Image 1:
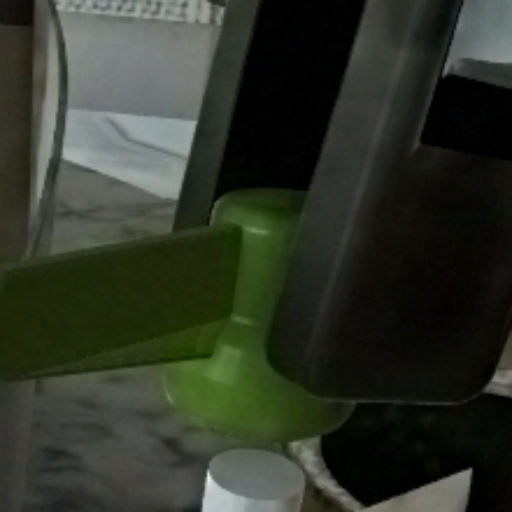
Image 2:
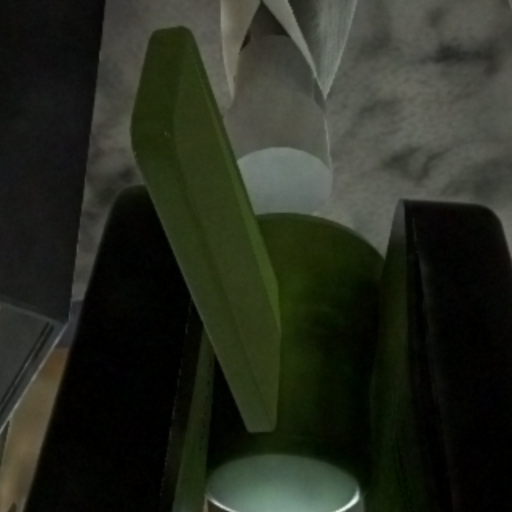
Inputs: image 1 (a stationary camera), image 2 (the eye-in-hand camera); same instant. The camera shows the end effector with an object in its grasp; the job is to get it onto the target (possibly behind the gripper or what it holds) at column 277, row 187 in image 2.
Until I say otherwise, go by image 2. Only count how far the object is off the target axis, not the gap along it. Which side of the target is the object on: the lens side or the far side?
the far side
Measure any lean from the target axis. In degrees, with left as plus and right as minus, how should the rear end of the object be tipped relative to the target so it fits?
-4°
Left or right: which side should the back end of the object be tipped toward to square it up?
Right
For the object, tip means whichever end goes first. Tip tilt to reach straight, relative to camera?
2° toward the camera.
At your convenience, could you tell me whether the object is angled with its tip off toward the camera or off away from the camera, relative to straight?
Away
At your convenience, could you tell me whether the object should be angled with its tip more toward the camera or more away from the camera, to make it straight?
Toward
